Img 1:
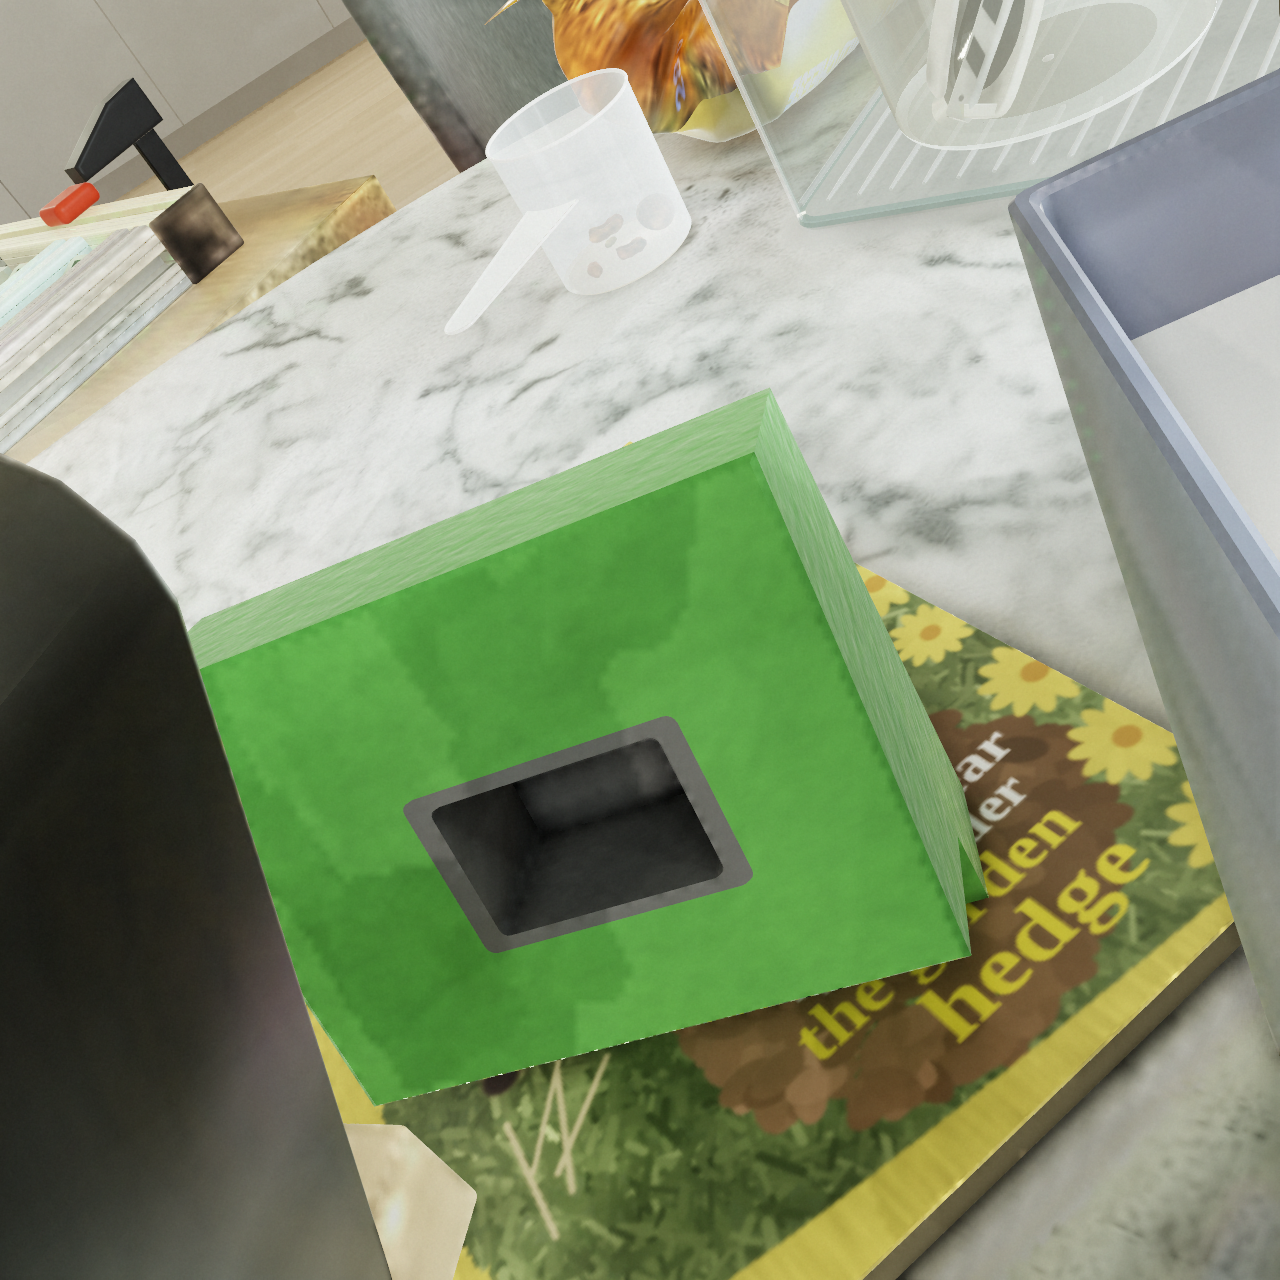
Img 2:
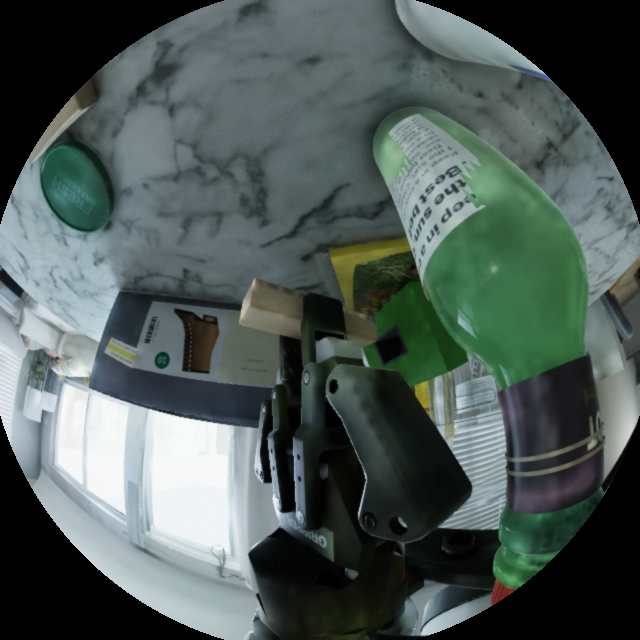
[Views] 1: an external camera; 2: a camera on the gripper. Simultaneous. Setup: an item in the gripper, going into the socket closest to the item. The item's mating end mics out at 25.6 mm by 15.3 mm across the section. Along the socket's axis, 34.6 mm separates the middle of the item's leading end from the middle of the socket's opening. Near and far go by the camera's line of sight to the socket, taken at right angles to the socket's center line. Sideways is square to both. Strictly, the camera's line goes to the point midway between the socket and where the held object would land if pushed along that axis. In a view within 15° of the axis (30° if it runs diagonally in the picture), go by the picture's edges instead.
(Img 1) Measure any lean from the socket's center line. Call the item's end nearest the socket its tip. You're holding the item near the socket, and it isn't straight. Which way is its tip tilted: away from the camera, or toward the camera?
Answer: toward

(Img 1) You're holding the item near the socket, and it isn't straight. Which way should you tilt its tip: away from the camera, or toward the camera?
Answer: away

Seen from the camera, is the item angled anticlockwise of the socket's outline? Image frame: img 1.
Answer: No

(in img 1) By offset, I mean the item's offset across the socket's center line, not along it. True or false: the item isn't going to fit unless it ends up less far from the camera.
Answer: True

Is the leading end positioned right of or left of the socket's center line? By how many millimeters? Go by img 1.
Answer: Left, 11.0 mm
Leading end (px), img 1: (338, 1154)
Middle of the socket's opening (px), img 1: (576, 842)
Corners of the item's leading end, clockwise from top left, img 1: (196, 1116), (407, 1121), (481, 1192), (279, 1181)
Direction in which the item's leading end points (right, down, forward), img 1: [0.20, -0.72, 0.67]
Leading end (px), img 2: (364, 335)
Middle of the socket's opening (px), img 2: (389, 346)
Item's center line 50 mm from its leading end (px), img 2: (290, 316)
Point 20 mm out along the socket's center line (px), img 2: (369, 352)
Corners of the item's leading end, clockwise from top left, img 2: (351, 330), (376, 317), (378, 341), (352, 351)
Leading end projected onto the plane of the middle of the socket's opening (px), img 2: (402, 327)
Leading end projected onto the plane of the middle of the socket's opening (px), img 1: (439, 934)
